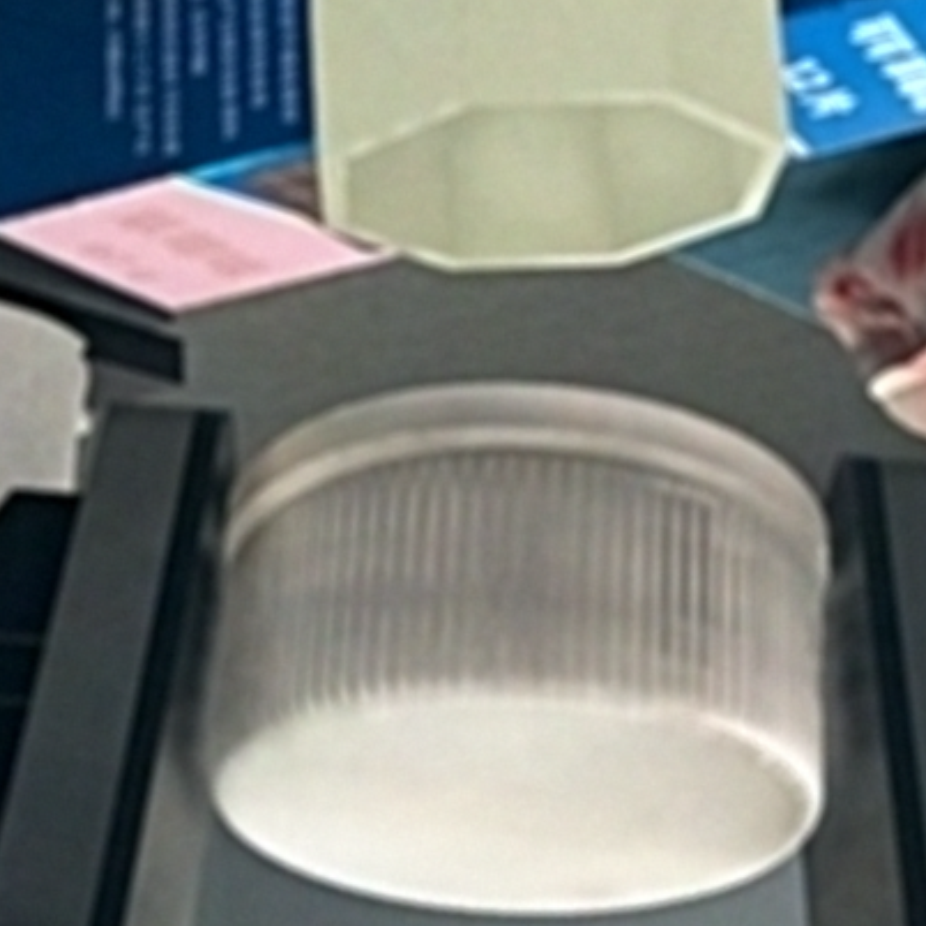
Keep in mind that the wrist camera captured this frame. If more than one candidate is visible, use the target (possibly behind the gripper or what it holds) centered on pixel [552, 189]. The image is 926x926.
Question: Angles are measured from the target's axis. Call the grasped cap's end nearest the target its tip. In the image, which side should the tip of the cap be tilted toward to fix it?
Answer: Left

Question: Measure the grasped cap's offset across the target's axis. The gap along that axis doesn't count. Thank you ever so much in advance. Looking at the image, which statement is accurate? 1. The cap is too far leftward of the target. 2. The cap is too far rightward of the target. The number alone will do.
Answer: 1

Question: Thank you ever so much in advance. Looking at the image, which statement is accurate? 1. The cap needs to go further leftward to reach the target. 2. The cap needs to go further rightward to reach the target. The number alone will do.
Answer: 2

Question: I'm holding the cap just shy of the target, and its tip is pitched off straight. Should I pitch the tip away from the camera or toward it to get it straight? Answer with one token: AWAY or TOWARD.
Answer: TOWARD

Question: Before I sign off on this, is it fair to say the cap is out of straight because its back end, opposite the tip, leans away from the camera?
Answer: No
